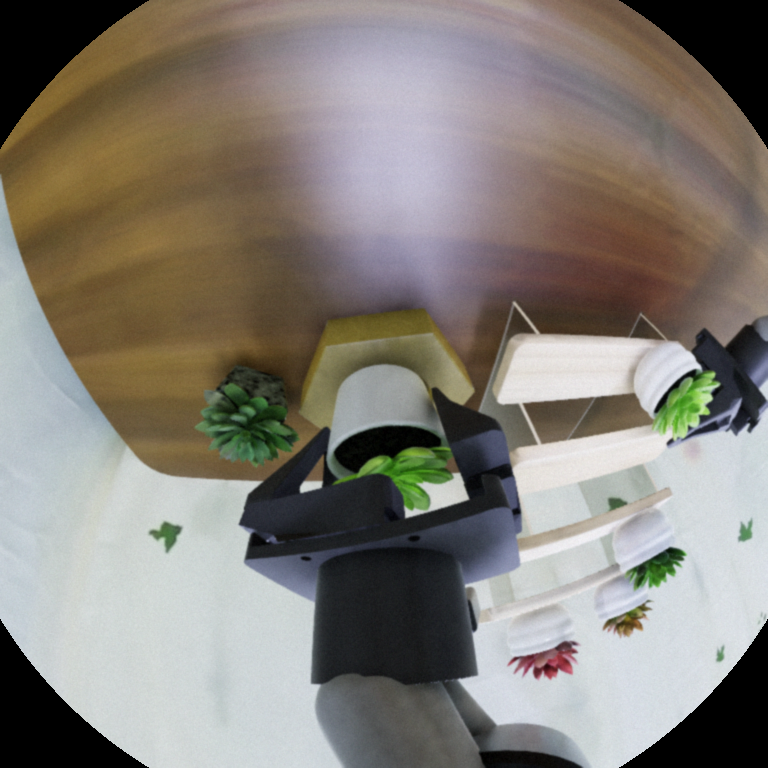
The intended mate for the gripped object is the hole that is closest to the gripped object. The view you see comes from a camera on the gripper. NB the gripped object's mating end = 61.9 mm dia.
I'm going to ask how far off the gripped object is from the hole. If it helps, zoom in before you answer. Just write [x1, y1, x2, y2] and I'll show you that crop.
[230, 240, 490, 500]
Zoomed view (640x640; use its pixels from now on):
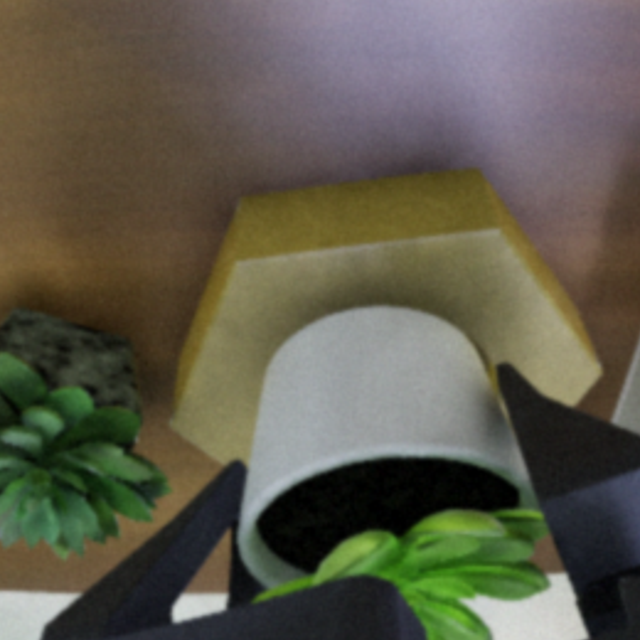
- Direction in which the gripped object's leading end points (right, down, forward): [-0.09, -0.69, 0.72]
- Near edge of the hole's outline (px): (377, 319)
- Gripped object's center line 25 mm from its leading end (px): (381, 458)
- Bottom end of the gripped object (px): (373, 386)

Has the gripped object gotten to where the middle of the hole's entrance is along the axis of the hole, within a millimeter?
No
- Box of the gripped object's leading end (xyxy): [265, 302, 479, 454]

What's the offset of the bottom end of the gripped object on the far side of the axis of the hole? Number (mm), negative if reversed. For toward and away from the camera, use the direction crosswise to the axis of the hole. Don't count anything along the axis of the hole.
-19.2
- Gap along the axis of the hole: 10.7 mm
